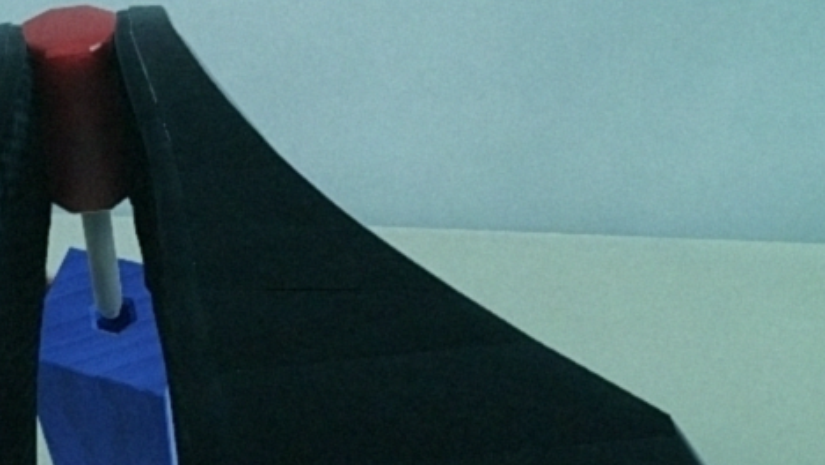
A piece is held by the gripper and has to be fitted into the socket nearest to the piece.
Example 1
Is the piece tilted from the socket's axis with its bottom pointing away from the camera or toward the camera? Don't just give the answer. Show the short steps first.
Bottom at [110, 314]
30 mm back along its center line: [86, 150]
If it were straight, that would be at [87, 173]
The difference has a component of 26.0 px away from the camera
At about 5.37 px/mm, that's 26.0 / 5.37 = 4.8 mm
Its top leans asin(4.8 / 30) = 9° that way, so its bottom points toward the camera
Final answer: toward

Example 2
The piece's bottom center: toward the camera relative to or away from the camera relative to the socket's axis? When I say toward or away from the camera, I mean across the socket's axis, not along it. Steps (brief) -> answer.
Bottom at [110, 314], socket at [113, 313]
Gap along the axis ≈ 4.8 mm
Pushed straight in, it lands at [113, 332]
Its miss has a component of 18.8 px toward the camera
Scale that way ≈ 5.46 px/mm
Offset = 18.8 / 5.46 = 3.4 mm
Final answer: toward
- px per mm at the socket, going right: 6.3
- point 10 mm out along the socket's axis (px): [106, 274]
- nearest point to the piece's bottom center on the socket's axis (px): [110, 295]
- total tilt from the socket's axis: 9 deg
